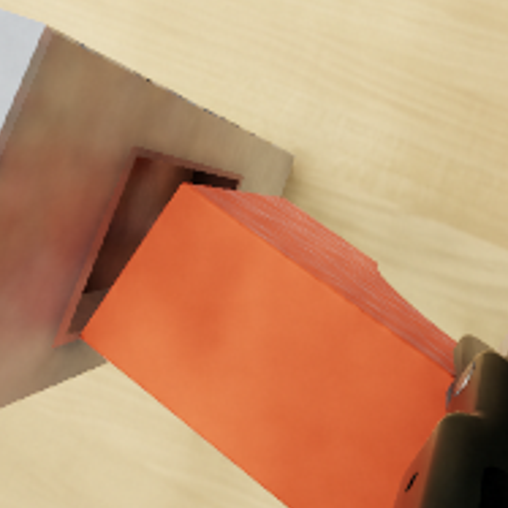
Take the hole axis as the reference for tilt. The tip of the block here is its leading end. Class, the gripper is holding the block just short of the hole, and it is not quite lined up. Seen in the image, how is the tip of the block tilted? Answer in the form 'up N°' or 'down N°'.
up 15°
